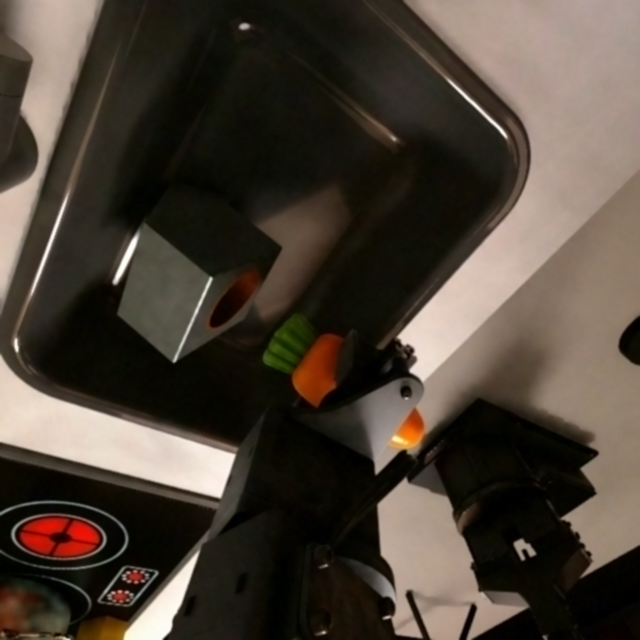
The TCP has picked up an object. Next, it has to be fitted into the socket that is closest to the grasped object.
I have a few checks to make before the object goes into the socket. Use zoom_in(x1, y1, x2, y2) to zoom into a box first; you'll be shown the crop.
zoom_in(110, 130, 490, 510)
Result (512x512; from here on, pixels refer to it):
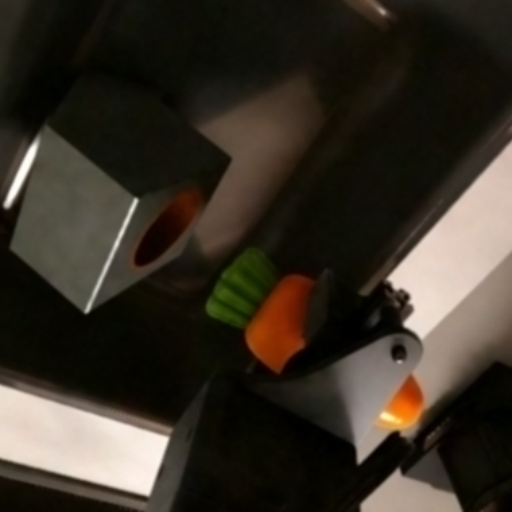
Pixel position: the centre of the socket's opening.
(168, 229)
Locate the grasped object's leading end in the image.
(222, 272)
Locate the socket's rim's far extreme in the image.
(179, 237)
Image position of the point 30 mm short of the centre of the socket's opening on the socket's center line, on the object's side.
(228, 278)
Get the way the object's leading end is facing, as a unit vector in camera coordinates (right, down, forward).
[-0.81, -0.59, 0.05]
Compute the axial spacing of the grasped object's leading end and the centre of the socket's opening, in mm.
26.2
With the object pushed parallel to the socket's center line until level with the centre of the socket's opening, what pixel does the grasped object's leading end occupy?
(172, 231)
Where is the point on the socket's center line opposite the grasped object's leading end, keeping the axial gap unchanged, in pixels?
(220, 271)
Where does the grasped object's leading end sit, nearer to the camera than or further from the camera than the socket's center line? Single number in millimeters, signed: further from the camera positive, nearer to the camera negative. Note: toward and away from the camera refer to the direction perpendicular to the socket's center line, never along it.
4.7
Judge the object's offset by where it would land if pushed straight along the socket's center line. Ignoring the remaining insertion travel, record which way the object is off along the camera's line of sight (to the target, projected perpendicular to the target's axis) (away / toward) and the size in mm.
Away, 4.7 mm
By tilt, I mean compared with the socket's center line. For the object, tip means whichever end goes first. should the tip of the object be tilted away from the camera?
yes
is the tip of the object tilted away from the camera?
no
